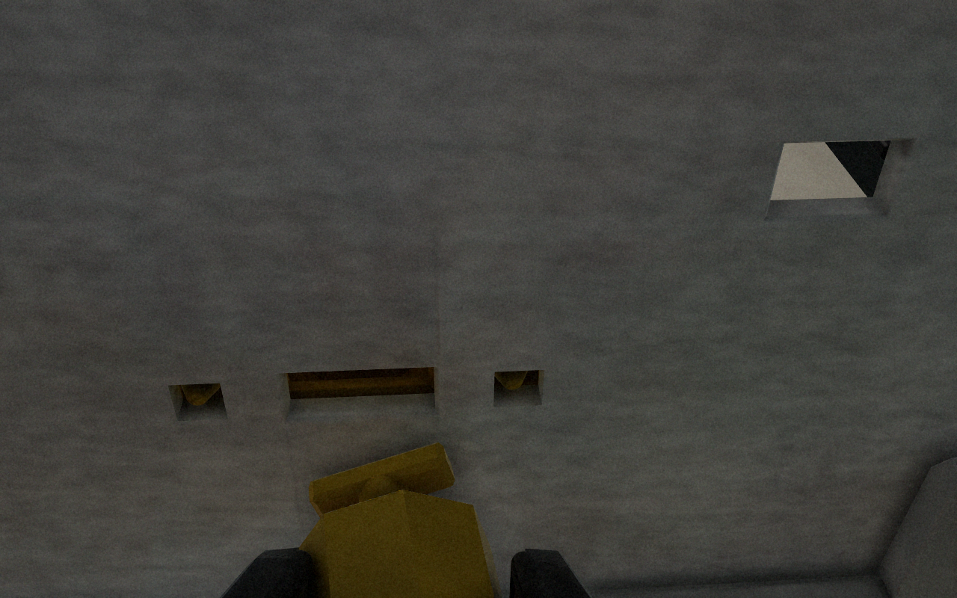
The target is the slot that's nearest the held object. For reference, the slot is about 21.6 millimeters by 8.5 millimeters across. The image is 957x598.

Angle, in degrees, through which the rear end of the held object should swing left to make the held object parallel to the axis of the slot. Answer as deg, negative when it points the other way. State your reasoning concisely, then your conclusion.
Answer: Leading end at (380, 471)
10 mm back along its center line: (388, 529)
If it were straight, that would be at (379, 528)
The difference has a component of 9.2 px right
At about 7.39 px/mm, that's 9.2 / 7.39 = 1.2 mm
Its rear end leans asin(1.2 / 10) = 7° that way, so its leading end points left
=> 7
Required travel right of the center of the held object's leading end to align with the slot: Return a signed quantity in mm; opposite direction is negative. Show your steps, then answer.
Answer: Leading end at (380, 471), slot at (360, 395)
Gap along the axis ≈ 7.3 mm
Pushed straight in, it lands at (380, 433)
Its miss has a component of 21.7 px right
Scale that way ≈ 6.83 px/mm
Offset = 21.7 / 6.83 = 3.2 mm
=> -3.2
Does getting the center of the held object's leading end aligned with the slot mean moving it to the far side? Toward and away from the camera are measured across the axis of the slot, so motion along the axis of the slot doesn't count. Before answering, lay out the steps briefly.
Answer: Leading end at (380, 471), slot at (360, 395)
Gap along the axis ≈ 7.3 mm
Pushed straight in, it lands at (380, 433)
Its miss has a component of 38.0 px to the far side
Scale that way ≈ 4.77 px/mm
Offset = 38.0 / 4.77 = 8.0 mm
=> No
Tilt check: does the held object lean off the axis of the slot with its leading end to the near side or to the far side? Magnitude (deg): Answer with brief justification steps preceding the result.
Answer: Leading end at (380, 471)
10 mm back along its center line: (388, 529)
If it were straight, that would be at (379, 528)
The difference has a component of 1.7 px to the far side
At about 4.62 px/mm, that's 1.7 / 4.62 = 0.4 mm
Its rear end leans asin(0.4 / 10) = 2° that way, so its leading end points to the near side
=> Near side, 2 degrees
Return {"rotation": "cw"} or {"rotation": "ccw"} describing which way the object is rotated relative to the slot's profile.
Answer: {"rotation": "ccw"}
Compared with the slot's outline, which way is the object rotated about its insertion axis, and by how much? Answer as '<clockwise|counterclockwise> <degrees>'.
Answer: counterclockwise 14
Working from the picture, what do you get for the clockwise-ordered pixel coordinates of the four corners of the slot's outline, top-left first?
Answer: (280, 376), (434, 370), (435, 413), (288, 420)
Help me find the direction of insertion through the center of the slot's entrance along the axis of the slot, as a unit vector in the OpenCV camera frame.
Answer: [-0.07, -0.63, 0.78]
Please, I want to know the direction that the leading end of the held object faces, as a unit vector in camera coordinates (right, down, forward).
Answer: [-0.19, -0.65, 0.73]
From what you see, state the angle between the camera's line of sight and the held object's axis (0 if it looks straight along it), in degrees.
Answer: 52 degrees
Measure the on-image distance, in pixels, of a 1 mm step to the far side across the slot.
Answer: 5.0
